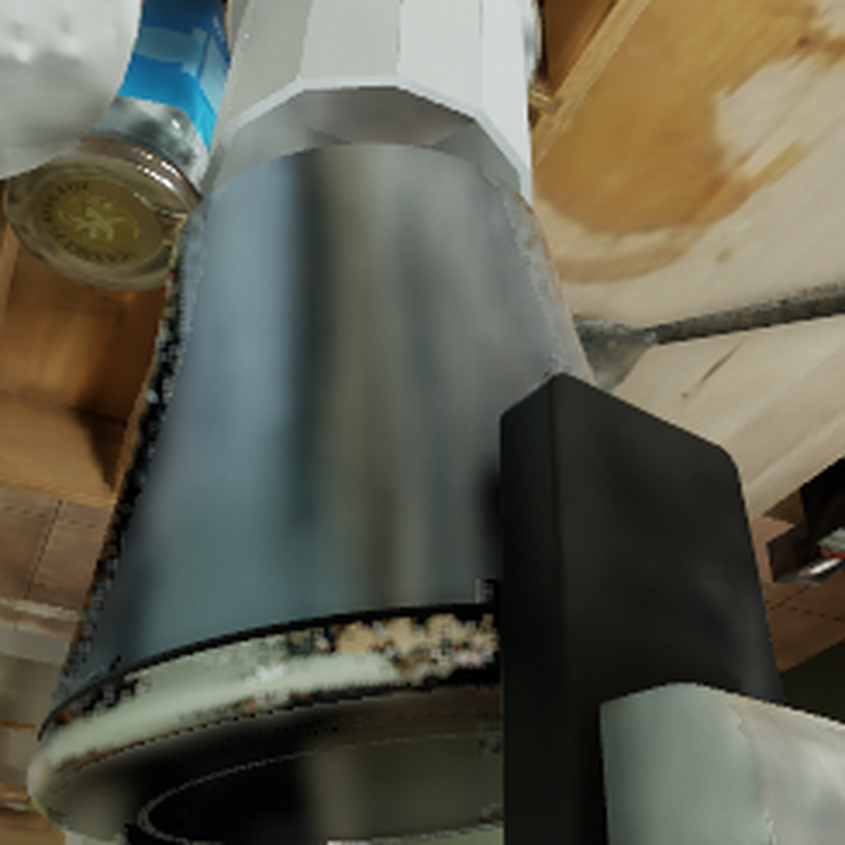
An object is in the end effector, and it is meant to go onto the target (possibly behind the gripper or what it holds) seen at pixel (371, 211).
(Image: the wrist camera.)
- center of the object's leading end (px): (363, 276)
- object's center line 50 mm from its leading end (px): (390, 671)
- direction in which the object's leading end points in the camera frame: [-0.11, -0.82, 0.57]
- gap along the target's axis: 5 mm
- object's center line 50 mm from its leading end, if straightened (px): (331, 657)
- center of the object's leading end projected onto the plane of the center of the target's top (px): (366, 247)

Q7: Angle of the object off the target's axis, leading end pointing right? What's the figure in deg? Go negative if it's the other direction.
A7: -7

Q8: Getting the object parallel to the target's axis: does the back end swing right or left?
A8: left

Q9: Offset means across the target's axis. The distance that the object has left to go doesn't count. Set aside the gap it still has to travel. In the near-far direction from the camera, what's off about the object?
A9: It's too far from the camera.

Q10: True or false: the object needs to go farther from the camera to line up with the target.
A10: False

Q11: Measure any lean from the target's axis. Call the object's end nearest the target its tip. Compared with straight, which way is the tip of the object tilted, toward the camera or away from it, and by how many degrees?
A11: Toward the camera, 4°

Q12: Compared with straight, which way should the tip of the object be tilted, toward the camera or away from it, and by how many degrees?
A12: Away from the camera, 4°
